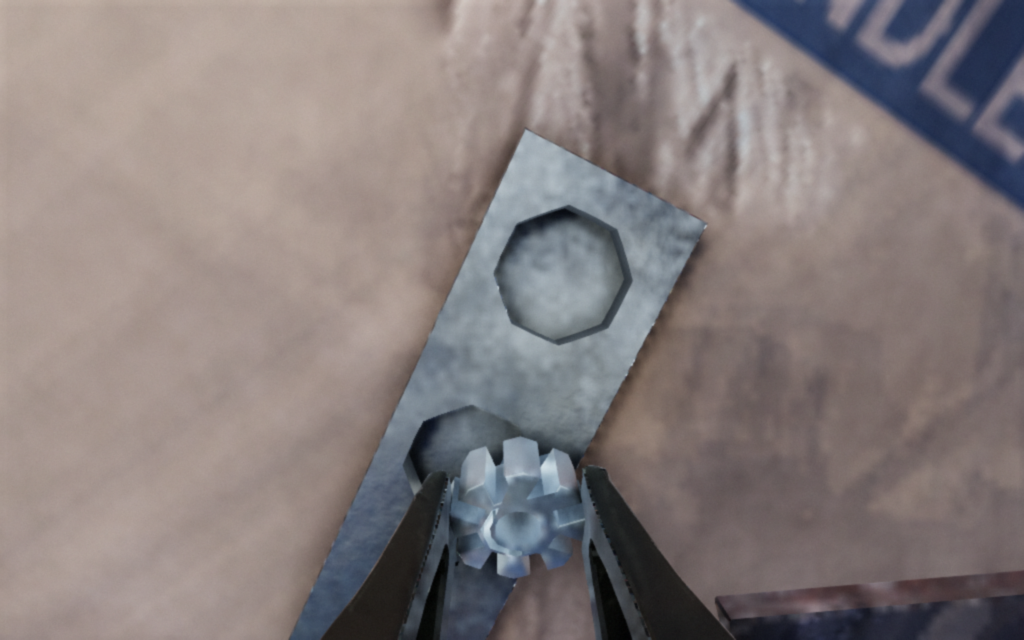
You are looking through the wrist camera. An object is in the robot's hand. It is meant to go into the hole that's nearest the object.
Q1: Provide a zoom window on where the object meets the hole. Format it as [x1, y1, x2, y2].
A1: [240, 200, 680, 640]
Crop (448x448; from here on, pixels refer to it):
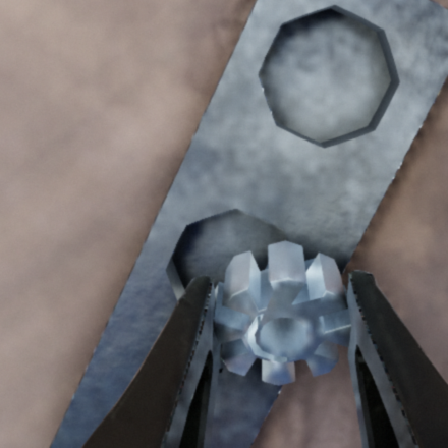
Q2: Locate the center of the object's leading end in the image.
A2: (281, 293)
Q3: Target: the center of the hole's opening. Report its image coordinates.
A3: (233, 272)
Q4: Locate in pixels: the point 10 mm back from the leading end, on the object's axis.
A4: (282, 328)
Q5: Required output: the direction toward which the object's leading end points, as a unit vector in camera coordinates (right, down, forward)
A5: [-0.03, -0.39, 0.92]
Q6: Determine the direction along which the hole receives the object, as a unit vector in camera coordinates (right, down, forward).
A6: [-0.03, -0.15, 0.99]
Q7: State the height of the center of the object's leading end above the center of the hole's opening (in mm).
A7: 5.0
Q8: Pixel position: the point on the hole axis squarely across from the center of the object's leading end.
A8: (231, 283)
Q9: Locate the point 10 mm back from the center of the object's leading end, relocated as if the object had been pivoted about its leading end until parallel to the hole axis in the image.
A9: (282, 318)
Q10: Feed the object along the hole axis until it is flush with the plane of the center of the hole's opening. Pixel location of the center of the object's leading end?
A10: (280, 283)
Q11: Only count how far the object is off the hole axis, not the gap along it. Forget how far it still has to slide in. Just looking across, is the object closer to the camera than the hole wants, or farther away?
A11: farther away
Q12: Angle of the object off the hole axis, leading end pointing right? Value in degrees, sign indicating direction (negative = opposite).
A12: -1
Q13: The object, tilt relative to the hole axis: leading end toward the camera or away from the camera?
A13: toward
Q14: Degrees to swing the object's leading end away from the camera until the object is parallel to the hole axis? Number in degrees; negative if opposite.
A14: 14
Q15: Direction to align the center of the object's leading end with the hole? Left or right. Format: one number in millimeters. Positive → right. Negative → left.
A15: -12.0
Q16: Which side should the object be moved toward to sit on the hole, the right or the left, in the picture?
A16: left
